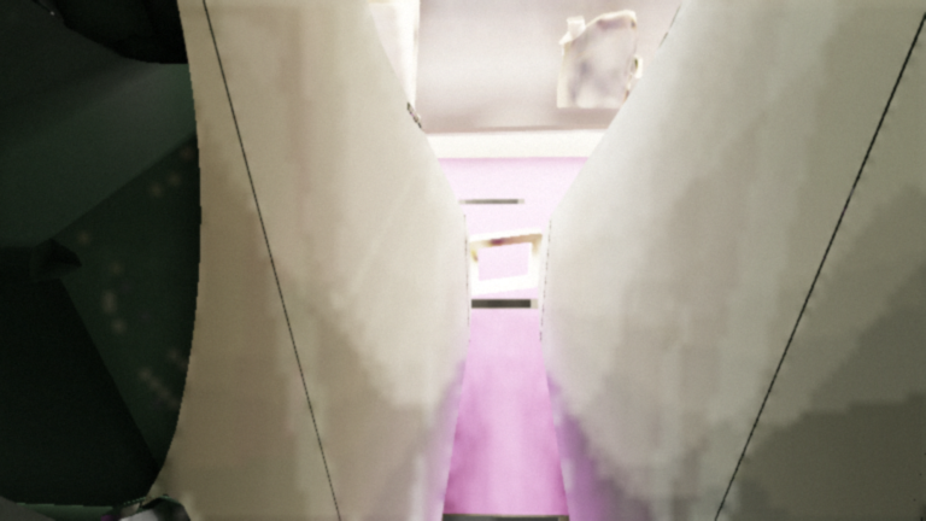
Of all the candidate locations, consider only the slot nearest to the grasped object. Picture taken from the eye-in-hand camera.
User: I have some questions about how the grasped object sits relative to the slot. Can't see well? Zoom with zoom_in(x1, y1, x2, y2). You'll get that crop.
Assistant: zoom_in(410, 190, 590, 370)
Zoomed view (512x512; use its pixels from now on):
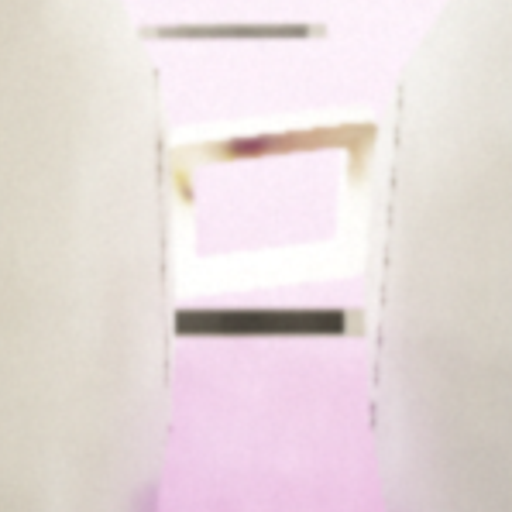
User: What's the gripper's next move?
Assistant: Tilt the grasped object's back end 12° away from the camera, pivoting on its leading end. Roll it 11° clockwise, as seen from its back end. Shift the grasped object 1.7 mm left and 5.6 mm away from the camera. Then push it straight in.
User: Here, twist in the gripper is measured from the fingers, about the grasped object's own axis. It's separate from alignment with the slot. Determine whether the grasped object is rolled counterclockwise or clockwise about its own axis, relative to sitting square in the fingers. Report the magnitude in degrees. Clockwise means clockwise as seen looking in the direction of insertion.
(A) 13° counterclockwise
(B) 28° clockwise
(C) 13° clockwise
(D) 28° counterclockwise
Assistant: A
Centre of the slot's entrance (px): (241, 322)
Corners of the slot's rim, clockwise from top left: (137, 310), (344, 310), (347, 334), (136, 334)
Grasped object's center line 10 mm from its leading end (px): (270, 165)
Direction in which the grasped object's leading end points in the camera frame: [0.03, 0.74, 0.67]
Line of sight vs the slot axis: 55°
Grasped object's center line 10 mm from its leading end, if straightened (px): (269, 146)
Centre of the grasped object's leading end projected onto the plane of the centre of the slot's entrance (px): (265, 368)
